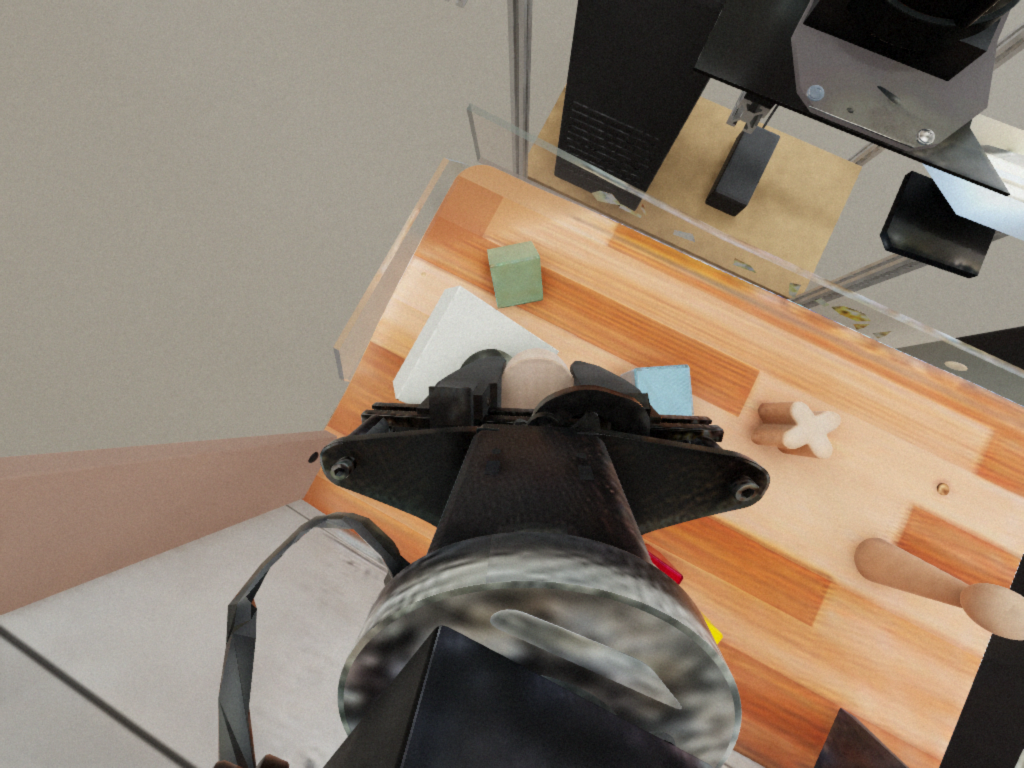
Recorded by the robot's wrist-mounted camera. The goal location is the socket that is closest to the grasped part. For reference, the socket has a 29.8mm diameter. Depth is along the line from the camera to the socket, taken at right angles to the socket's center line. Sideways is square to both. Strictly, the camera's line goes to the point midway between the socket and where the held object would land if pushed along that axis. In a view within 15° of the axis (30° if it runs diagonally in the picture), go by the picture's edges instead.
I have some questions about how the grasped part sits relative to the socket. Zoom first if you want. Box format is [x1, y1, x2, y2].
[390, 290, 640, 540]
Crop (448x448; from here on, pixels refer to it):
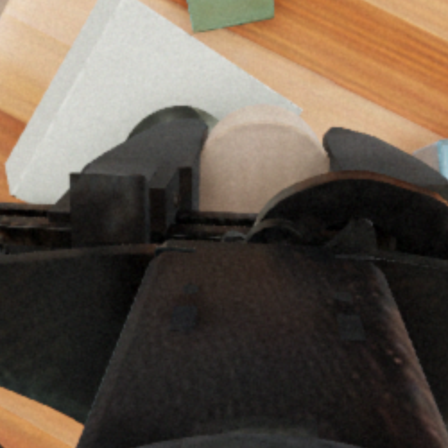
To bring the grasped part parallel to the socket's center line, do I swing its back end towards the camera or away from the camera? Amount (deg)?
22 deg away
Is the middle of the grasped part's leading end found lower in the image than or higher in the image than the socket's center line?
Higher
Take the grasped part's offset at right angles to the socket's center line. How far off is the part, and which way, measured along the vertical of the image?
10 mm toward the top
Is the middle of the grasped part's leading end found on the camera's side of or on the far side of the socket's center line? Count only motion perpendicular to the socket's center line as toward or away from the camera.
Far side
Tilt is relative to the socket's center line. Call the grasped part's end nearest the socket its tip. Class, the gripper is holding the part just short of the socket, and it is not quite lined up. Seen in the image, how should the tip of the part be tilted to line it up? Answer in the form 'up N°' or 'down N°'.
down 12°
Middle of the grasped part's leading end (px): (261, 164)
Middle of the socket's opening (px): (179, 166)
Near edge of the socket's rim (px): (127, 137)
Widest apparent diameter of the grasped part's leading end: 121 px
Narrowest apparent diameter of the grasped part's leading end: 118 px
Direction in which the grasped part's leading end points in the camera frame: [0.06, -0.21, 0.98]
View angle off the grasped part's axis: 12 deg
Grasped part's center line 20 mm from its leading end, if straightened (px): (302, 184)
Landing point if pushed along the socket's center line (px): (246, 157)
